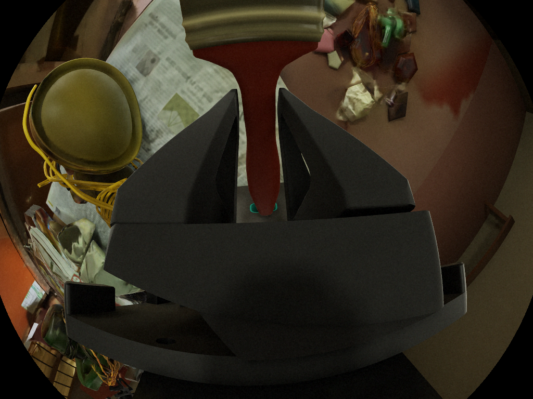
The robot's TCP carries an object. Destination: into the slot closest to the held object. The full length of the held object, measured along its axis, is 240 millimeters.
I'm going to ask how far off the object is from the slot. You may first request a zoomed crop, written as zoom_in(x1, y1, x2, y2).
zoom_in(170, 140, 300, 270)
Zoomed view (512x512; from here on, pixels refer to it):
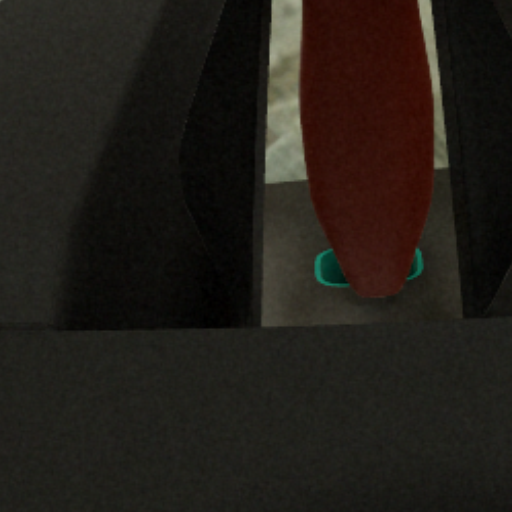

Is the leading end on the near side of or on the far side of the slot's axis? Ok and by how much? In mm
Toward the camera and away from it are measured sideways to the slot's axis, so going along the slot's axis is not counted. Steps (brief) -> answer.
Leading end at [378, 291], slot at [368, 264]
Gap along the axis ≈ 3.2 mm
Pushed straight in, it lands at [378, 300]
Its miss has a component of 36.6 px to the near side
Scale that way ≈ 3.27 px/mm
Offset = 36.6 / 3.27 = 11.2 mm
Answer: 11.2 mm to the near side

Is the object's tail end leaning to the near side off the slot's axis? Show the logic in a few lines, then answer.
If it were straight, the object would be seen about 38° from end-on
It's seen about 30° from end-on
Its tail end leans 38 - 30 = 8° to the near side, so its leading end points to the far side
Answer: Yes
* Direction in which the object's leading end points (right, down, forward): [0.03, 0.56, 0.83]
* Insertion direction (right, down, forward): [0.04, 0.67, 0.74]
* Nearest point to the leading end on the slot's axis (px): [367, 255]
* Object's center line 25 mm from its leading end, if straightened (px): [372, 217]
